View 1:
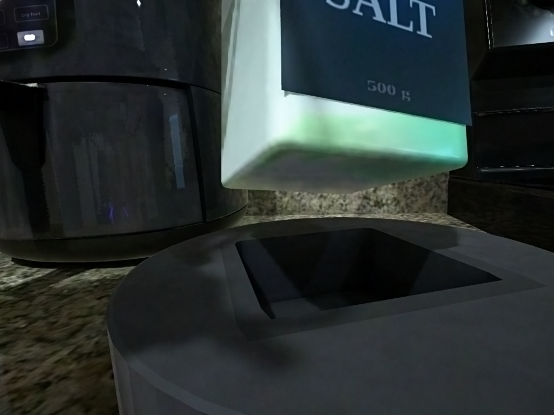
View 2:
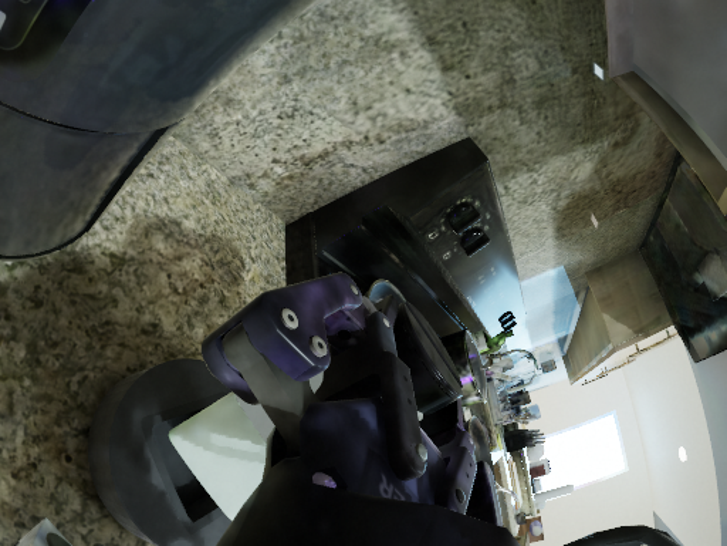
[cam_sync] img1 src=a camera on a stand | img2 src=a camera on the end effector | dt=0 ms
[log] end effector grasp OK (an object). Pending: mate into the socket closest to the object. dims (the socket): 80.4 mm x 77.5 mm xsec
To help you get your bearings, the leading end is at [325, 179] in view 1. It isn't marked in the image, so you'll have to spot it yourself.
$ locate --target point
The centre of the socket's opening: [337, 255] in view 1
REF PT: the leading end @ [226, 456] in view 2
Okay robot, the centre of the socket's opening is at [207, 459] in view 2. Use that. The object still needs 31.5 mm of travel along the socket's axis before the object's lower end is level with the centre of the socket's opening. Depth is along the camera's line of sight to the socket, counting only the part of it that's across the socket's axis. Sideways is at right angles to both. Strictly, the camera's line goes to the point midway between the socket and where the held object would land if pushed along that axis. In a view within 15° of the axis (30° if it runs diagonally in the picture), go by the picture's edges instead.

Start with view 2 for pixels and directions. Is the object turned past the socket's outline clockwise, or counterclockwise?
counterclockwise
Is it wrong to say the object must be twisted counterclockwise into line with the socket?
Yes
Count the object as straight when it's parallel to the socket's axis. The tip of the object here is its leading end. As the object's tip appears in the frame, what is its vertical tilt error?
Tip tilted down
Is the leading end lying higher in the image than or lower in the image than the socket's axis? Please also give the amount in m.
0.0025 m higher
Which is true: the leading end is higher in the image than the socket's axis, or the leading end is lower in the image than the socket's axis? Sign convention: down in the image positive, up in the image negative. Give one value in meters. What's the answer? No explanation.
-0.0025
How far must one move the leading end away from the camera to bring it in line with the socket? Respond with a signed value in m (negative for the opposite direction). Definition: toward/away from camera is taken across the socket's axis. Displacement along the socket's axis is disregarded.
0.0044
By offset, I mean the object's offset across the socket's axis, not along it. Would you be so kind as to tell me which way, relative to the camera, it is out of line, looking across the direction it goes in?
Toward the camera
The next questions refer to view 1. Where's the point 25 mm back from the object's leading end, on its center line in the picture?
[323, 120]
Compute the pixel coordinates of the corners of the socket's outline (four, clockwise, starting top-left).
[233, 241], [369, 226], [506, 279], [265, 321]
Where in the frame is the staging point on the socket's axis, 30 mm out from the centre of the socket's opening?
[336, 183]
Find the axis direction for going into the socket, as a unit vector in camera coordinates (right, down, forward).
[0.05, 0.99, 0.16]
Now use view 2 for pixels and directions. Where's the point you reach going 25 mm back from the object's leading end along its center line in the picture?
[248, 446]
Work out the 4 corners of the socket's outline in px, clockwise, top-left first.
[150, 426], [223, 400], [255, 483], [191, 524]
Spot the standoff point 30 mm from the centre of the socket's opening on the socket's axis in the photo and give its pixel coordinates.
[230, 459]
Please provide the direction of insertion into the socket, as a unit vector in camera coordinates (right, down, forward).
[-0.86, 0.35, 0.36]
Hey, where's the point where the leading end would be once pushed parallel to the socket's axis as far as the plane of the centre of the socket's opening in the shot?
[202, 456]
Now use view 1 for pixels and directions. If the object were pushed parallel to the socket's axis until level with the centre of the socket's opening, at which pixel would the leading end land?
[326, 253]
